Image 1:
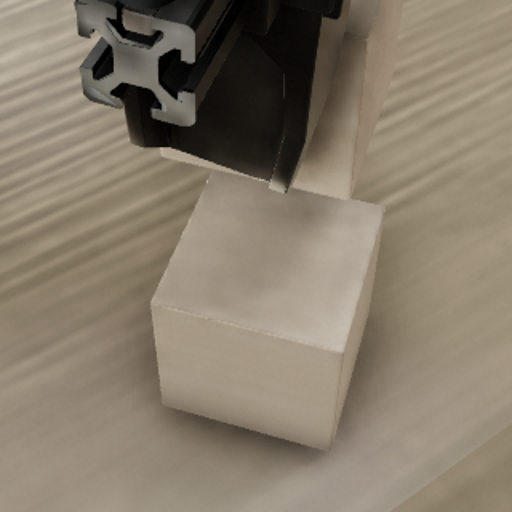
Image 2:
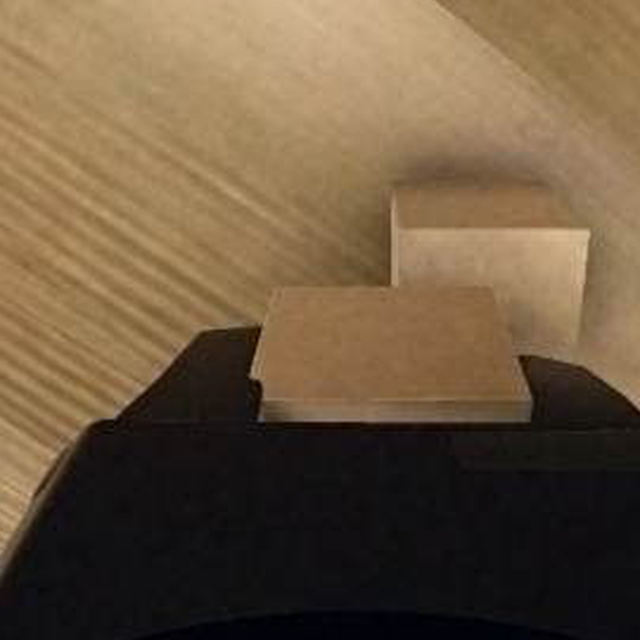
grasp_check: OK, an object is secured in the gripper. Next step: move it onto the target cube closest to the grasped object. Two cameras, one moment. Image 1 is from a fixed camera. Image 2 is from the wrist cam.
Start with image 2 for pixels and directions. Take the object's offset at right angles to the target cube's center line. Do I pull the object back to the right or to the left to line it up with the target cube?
right
